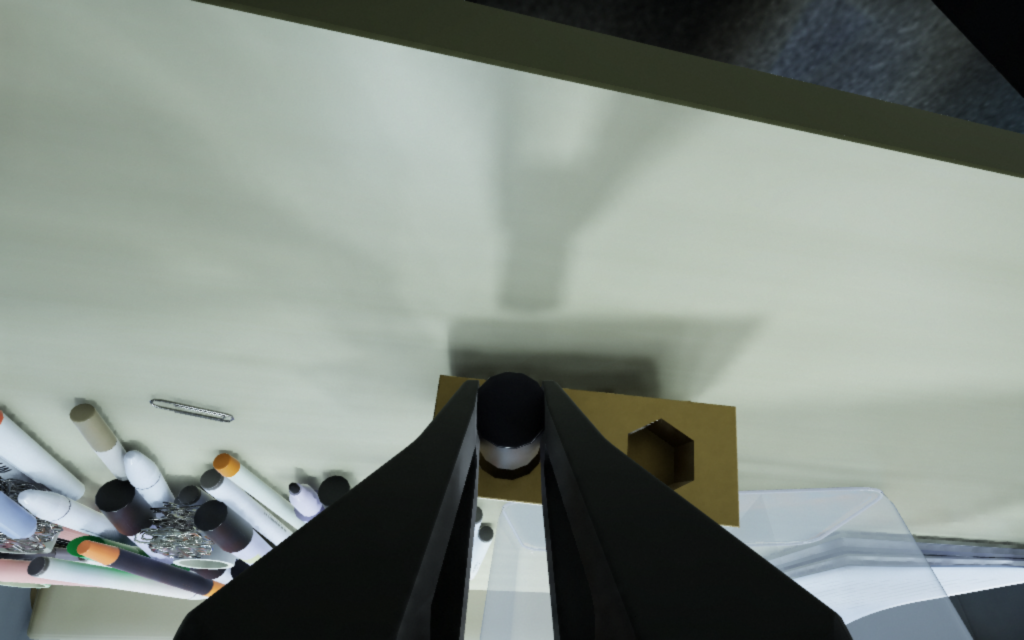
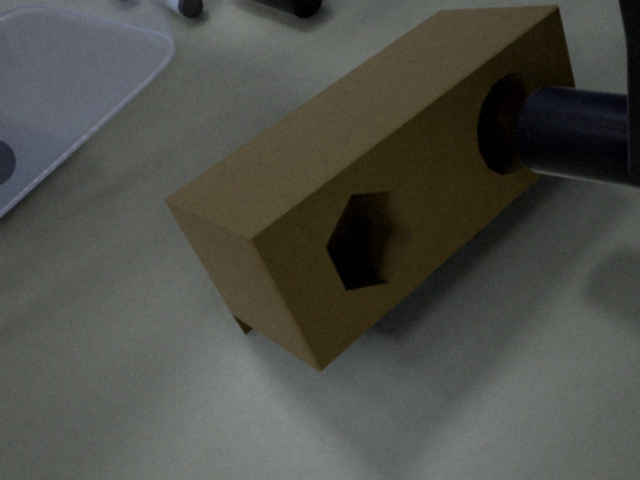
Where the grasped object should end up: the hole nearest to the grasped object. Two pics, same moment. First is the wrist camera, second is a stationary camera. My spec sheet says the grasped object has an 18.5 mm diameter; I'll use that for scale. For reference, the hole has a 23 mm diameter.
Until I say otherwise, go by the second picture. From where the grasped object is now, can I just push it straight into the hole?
Yes. It's lined up and straight, so slide it straight in.

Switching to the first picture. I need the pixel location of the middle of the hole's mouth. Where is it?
(508, 439)

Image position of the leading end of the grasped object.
(509, 436)

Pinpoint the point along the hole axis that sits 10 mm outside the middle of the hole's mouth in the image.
(508, 435)

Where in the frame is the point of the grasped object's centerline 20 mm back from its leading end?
(509, 425)

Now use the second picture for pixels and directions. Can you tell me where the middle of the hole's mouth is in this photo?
(512, 124)

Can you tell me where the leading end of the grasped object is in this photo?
(542, 129)

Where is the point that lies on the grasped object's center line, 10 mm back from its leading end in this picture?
(582, 134)

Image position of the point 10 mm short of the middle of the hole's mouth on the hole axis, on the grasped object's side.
(549, 129)

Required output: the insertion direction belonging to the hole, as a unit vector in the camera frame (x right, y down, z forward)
[-0.57, -0.23, 0.79]

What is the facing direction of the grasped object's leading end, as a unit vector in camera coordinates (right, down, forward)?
[-0.57, -0.24, 0.79]

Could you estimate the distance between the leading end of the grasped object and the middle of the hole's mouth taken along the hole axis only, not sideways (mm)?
8.3

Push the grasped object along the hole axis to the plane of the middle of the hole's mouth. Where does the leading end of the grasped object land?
(511, 125)

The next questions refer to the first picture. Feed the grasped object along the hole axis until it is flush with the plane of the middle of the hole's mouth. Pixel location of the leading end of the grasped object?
(509, 439)

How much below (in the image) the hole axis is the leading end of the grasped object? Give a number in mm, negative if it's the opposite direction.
0.0
